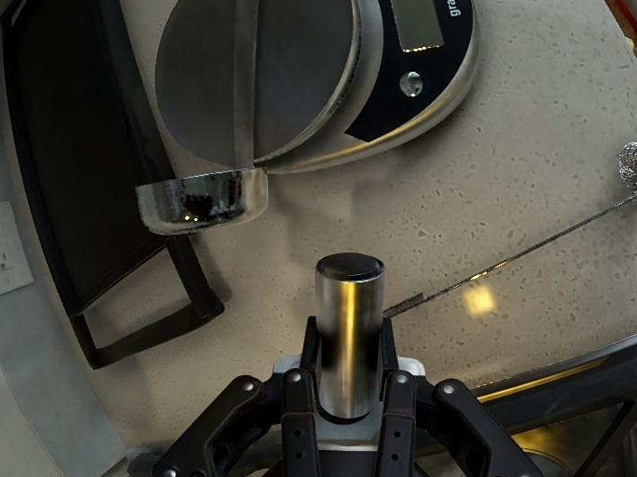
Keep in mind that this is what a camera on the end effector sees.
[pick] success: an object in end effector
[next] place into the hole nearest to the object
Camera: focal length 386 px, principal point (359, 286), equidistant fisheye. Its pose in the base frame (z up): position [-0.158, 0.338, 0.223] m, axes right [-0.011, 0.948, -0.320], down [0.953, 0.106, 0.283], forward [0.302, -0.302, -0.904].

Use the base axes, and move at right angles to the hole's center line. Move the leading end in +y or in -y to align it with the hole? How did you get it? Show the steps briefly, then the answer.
Move right ≈ -2.1 mm, along [-0.06, 0.92, -0.39]
Move away from the camera ≈ 0.3 mm, along [-0.27, -0.39, -0.88]
y: -2.1 × 0.92 + 0.3 × -0.39 = -2.0 mm
Answer: -y
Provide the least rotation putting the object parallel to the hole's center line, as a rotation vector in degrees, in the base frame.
[1, 6, 1]
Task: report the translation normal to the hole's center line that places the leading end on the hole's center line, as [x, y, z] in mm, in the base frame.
[0.0, -2.0, 0.5]
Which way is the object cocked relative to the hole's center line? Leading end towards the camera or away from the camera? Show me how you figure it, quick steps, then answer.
Leading end at (347, 397)
50 mm back along its center line: (349, 321)
If it were straight, that would be at (342, 327)
The difference has a component of 6.2 px away from the camera
At about 1.35 px/mm, that's 6.2 / 1.35 = 4.6 mm
Its back end leans asin(4.6 / 50) = 5° that way, so its leading end points towards the camera
Answer: towards
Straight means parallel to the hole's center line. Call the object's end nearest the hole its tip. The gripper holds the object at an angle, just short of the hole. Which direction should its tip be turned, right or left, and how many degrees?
Right, 4 degrees
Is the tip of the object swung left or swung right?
It's swung left.
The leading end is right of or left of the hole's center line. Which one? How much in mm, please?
2.1 mm right
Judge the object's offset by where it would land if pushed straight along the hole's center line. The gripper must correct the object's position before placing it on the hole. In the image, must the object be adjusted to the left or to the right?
To the left
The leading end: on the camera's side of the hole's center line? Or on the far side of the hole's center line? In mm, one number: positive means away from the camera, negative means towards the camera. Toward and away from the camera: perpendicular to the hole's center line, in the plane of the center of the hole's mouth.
-0.3
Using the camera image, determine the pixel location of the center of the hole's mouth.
(344, 401)
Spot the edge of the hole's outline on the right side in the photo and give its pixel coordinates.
(373, 399)
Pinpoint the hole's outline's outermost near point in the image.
(346, 424)
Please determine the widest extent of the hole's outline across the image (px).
58
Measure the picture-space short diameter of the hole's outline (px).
44
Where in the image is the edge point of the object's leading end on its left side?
(319, 398)
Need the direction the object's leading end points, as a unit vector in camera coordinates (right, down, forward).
[-0.03, 0.88, 0.47]
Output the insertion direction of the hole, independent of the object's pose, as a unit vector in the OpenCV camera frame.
[0.03, 0.83, 0.55]
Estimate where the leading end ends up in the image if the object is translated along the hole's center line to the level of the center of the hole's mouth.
(348, 402)
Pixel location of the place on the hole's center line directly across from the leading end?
(343, 397)
